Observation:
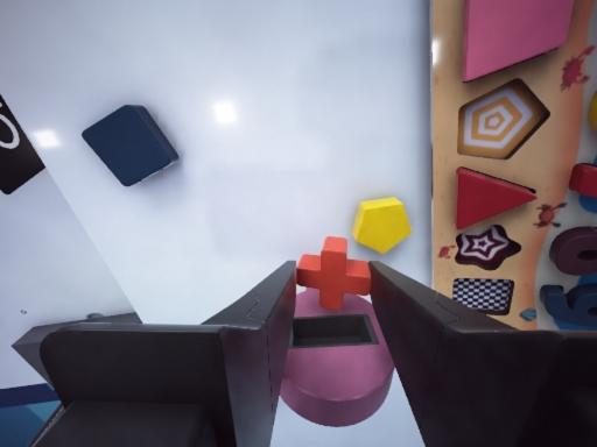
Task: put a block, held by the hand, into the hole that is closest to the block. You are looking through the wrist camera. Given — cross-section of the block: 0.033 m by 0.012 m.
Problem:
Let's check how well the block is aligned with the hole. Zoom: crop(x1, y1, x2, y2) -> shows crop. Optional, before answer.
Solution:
crop(260, 220, 410, 370)
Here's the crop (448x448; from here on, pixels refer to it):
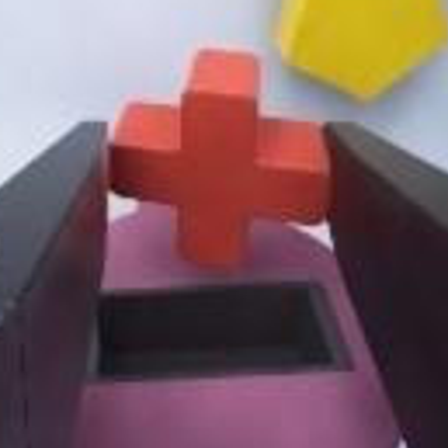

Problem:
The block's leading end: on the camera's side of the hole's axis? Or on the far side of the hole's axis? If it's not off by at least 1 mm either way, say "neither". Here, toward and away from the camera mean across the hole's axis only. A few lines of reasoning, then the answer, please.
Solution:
Leading end at [213, 240], hole at [208, 328]
Gap along the axis ≈ 10.7 mm
Pushed straight in, it lands at [210, 287]
Its miss has a component of 40.9 px away from the camera
Scale that way ≈ 4.85 px/mm
Offset = 40.9 / 4.85 = 8.4 mm
Answer: far side

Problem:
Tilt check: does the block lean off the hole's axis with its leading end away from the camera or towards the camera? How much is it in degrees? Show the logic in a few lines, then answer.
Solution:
If it were straight, the block would be seen about 47° from end-on
It's seen about 46° from end-on
Its back end leans 47 - 46 = 1° towards the camera, so its leading end points away from the camera
Answer: 1 degree away

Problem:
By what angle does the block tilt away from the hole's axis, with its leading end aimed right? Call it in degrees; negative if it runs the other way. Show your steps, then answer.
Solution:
Leading end at [213, 240]
30 mm back along its center line: [223, 86]
If it were straight, that would be at [221, 84]
The difference has a component of 2.0 px right
At about 6.92 px/mm, that's 2.0 / 6.92 = 0.3 mm
Its back end leans asin(0.3 / 30) = 1° that way, so its leading end points left
Answer: -1

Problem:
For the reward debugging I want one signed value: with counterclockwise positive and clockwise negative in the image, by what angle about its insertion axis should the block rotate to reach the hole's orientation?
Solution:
16°

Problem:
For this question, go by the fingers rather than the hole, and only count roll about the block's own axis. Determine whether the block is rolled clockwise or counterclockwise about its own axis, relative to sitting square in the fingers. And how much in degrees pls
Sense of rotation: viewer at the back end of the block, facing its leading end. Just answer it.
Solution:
11 degrees clockwise
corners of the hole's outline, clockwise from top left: [95, 296], [306, 286], [335, 364], [97, 376]
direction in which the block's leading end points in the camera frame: [0.01, 0.89, 0.45]
